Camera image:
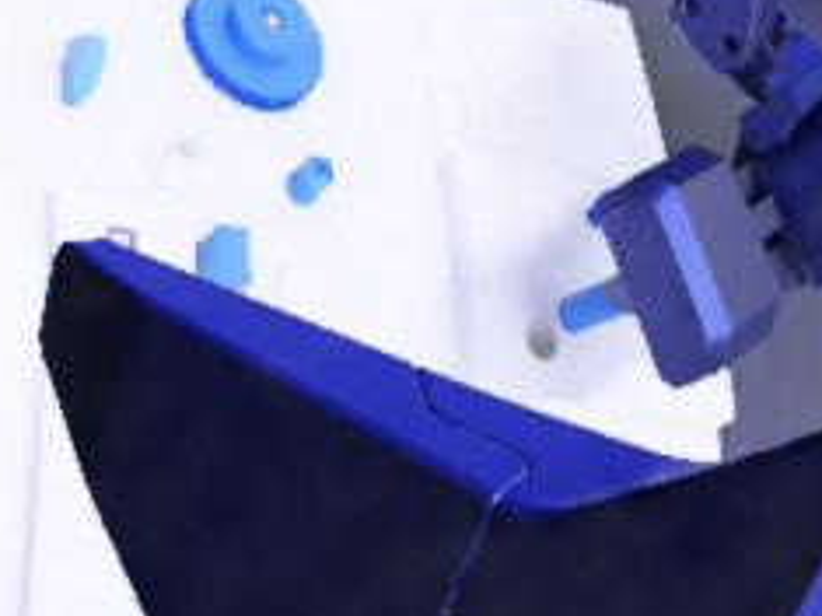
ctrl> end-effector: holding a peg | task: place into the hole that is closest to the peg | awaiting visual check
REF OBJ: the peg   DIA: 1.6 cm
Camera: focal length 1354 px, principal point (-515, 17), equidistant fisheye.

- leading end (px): (571, 314)
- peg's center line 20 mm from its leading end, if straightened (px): (603, 292)
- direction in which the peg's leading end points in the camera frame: [-0.05, 0.42, 0.91]
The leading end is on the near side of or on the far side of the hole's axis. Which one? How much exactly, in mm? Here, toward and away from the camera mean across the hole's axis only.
far side, 10.5 mm
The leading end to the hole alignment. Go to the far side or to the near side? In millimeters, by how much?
near side, 10.5 mm
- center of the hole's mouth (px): (542, 339)
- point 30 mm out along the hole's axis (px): (590, 307)
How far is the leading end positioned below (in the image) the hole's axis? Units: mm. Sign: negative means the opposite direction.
-1.8
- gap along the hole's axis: 10.5 mm
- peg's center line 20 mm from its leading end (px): (606, 300)
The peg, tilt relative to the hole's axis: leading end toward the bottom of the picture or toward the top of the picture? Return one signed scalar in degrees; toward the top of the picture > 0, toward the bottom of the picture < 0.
10
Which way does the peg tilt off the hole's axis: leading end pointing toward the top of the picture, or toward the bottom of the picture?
up
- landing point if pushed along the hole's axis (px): (554, 326)
